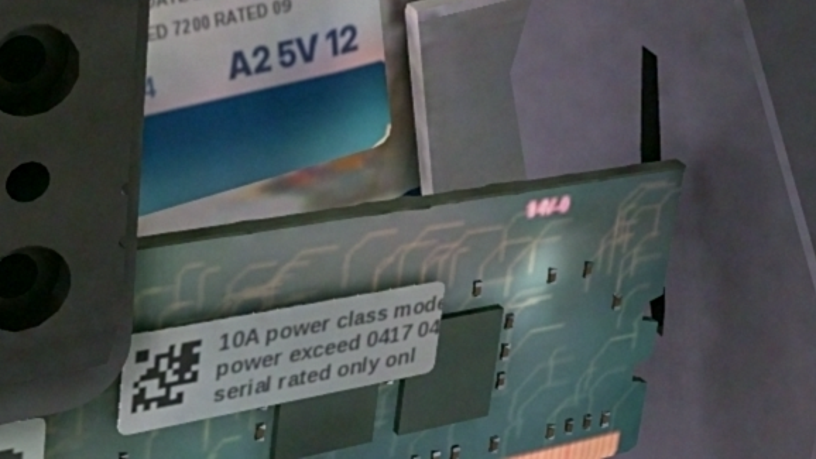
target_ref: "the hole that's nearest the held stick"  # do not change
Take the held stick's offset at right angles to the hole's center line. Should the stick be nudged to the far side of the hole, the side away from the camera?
Yes
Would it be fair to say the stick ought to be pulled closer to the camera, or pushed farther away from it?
pushed
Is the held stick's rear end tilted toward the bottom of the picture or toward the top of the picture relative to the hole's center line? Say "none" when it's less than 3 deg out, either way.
Up
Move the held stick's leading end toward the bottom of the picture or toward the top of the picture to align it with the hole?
Up
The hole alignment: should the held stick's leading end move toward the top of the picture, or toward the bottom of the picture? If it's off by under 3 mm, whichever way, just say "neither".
Up
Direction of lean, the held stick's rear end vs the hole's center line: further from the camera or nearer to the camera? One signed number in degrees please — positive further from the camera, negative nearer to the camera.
-11.9
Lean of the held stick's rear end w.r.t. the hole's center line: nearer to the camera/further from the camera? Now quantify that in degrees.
11.9 deg nearer
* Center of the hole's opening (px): [651, 195]
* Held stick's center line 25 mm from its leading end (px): [430, 352]
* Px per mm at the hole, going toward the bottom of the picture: 10.2
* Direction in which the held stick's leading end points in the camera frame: [0.78, -0.08, 0.62]
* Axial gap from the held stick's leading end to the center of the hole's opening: 4.4 mm
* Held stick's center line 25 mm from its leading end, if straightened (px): [416, 389]
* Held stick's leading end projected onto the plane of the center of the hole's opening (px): [696, 294]
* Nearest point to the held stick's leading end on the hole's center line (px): [612, 207]
